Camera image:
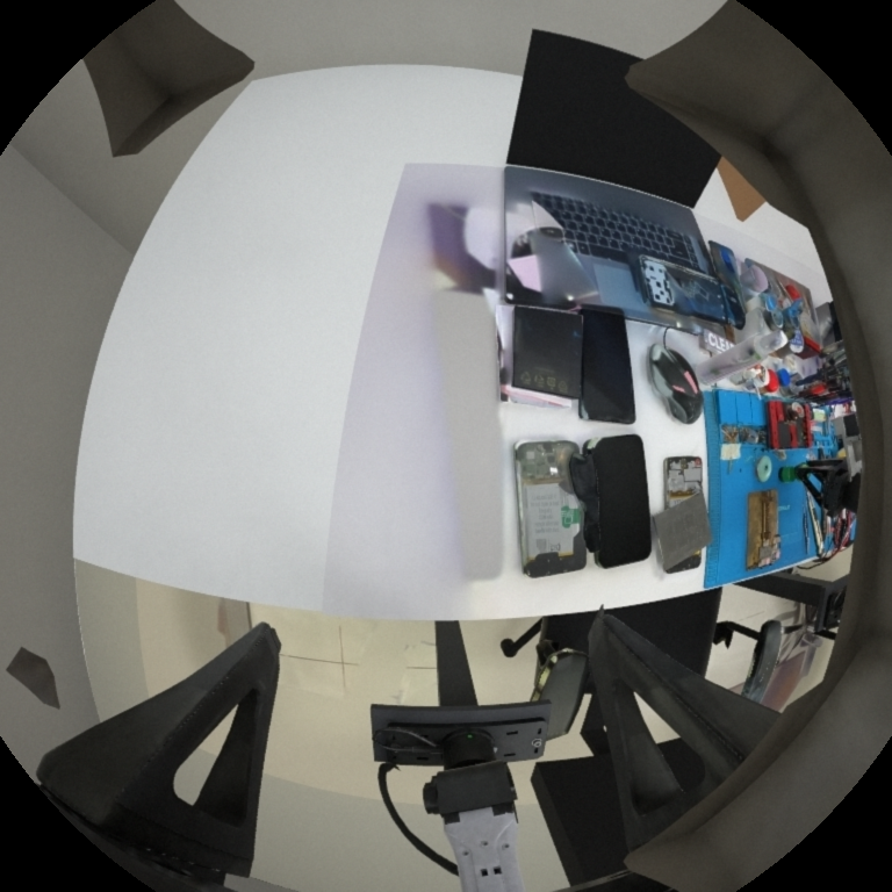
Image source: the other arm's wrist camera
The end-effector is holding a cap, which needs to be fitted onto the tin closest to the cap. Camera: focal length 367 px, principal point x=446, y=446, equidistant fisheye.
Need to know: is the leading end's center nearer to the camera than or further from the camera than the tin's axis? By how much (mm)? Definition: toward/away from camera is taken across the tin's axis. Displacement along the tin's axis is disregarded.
Hard to tell from this view: probably between 4.0 mm further and 21.0 mm further. A closer look or another angle would help.
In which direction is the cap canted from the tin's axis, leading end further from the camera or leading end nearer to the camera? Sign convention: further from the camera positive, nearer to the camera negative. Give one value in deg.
5
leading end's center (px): x=799, y=473
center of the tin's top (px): x=792, y=473
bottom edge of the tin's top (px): x=792, y=482
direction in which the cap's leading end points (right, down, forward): [0.04, 0.38, 0.92]
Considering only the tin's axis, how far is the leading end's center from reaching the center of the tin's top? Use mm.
Hard to tell from this far: about 0 to 60 mm. A closer look would help.
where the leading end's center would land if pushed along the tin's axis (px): x=794, y=474
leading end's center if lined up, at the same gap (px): x=796, y=473
